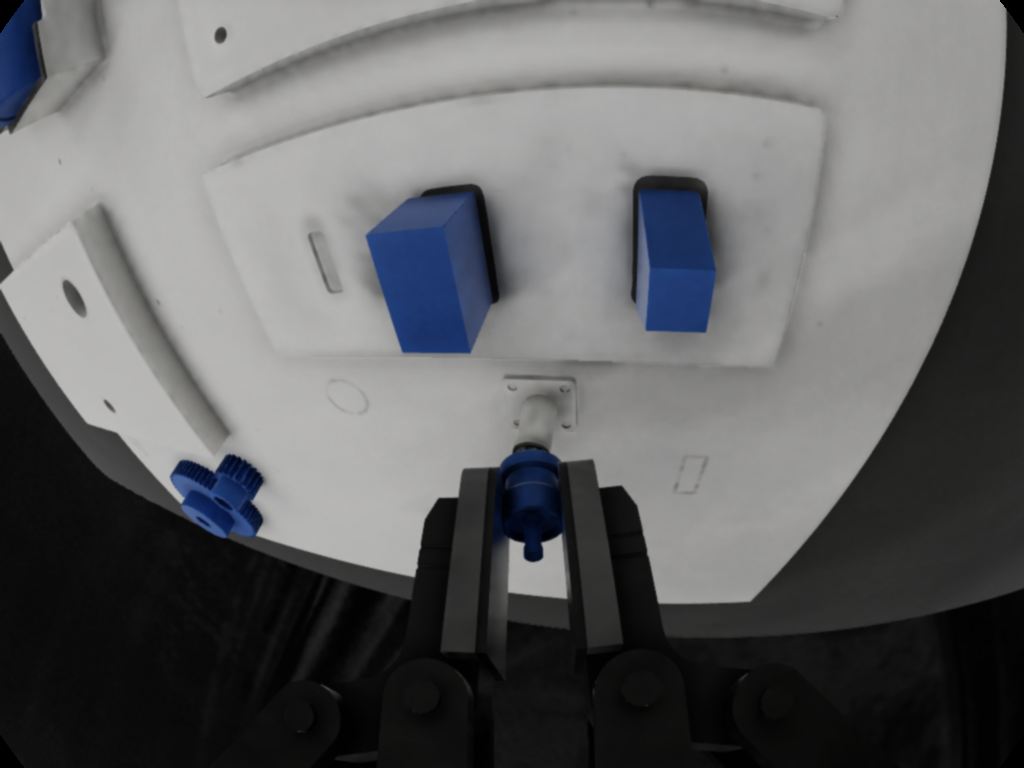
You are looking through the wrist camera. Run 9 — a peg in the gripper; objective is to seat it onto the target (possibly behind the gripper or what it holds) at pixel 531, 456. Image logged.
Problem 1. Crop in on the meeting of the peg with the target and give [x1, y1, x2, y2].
[420, 390, 610, 580]
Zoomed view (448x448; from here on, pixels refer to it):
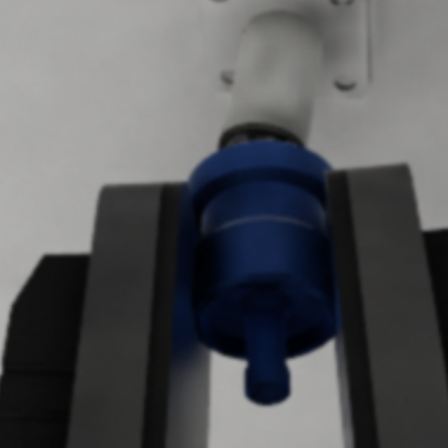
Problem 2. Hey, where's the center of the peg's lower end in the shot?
[262, 189]
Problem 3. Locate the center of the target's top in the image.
[261, 156]
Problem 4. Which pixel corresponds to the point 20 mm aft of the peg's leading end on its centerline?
[266, 374]
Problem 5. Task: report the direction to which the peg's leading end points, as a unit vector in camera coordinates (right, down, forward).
[0.01, -0.60, 0.80]
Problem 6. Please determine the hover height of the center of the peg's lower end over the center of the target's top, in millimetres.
3 mm
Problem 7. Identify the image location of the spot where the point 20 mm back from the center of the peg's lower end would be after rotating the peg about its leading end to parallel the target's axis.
[225, 382]
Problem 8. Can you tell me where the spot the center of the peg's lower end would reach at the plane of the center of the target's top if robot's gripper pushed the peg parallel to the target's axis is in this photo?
[266, 167]
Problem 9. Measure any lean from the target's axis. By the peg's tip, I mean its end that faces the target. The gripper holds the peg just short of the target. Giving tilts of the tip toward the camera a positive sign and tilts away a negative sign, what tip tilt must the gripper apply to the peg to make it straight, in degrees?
+7°
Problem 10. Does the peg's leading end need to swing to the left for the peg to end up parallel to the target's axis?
no
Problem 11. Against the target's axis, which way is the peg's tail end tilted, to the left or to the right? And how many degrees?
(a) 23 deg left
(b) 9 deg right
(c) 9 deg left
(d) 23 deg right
b
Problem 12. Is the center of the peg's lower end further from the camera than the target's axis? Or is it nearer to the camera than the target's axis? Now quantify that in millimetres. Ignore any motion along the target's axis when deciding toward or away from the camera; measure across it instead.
further, 2 mm
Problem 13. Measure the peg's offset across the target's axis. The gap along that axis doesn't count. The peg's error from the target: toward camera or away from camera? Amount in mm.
Away from camera, 2 mm.
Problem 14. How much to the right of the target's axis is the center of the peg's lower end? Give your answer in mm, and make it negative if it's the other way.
1
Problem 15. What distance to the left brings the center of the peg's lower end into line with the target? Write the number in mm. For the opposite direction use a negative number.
1
